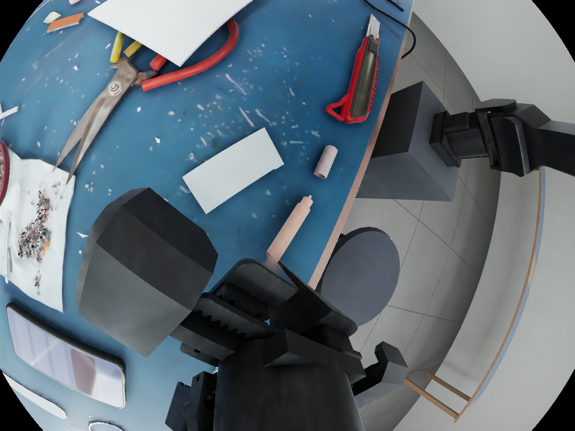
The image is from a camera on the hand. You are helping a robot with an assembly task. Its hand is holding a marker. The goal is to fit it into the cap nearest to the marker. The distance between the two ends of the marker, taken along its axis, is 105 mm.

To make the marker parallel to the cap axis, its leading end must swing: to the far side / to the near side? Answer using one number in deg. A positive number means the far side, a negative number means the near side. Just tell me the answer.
-13

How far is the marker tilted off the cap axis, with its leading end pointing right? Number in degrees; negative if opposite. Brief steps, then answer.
Leading end at [311, 195]
50 mm back along its center line: [279, 245]
If it were straight, that would be at [286, 249]
The difference has a component of 7.8 px left
At about 1.24 px/mm, that's 7.8 / 1.24 = 6.3 mm
Its back end leans asin(6.3 / 50) = 7° that way, so its leading end points right
Final answer: +7
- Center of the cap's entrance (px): [319, 175]
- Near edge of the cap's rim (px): [320, 173]
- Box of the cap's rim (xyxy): [314, 172, 324, 178]
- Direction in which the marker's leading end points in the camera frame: [0.52, -0.80, 0.30]
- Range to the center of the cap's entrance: 19.8 cm
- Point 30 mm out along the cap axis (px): [306, 206]
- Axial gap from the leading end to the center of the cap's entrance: 20.1 mm
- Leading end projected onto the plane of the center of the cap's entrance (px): [320, 174]
